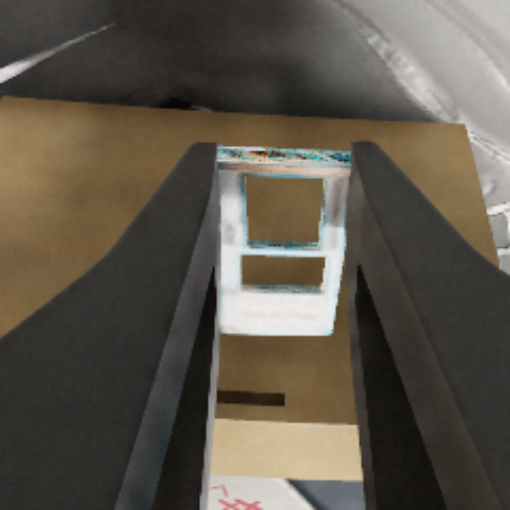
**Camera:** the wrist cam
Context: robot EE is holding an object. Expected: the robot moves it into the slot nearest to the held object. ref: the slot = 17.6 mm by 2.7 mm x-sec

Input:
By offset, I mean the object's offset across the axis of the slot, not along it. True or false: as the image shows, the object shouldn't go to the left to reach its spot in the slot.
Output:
False

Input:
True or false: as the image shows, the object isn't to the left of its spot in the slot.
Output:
True

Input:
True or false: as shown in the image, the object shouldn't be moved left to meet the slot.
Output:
False

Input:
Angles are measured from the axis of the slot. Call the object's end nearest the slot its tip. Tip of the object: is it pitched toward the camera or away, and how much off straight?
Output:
Away, 9°

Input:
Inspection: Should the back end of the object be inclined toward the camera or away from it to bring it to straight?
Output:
The back end should be inclined 9° away from the camera.

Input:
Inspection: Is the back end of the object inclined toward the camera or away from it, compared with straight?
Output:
The back end is inclined 9° toward the camera.
